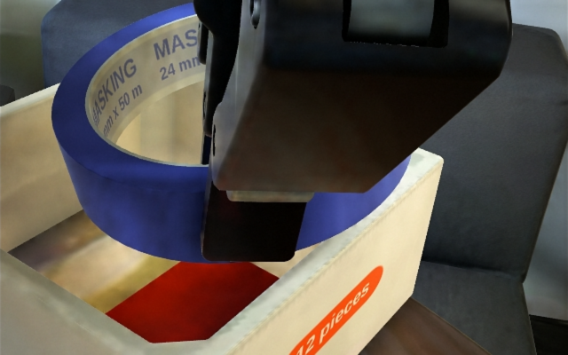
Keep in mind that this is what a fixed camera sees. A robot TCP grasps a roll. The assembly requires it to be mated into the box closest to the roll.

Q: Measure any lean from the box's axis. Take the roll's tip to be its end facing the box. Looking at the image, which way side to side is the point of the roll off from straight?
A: Right
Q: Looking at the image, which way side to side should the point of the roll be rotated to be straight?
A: Left
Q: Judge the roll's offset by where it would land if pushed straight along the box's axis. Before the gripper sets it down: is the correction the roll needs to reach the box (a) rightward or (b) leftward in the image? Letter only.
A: b
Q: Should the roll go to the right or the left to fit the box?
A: It should go to the left.
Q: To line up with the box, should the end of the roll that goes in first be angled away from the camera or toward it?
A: toward
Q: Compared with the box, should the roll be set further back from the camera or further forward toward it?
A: Further back
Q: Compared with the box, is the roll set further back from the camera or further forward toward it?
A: Further forward
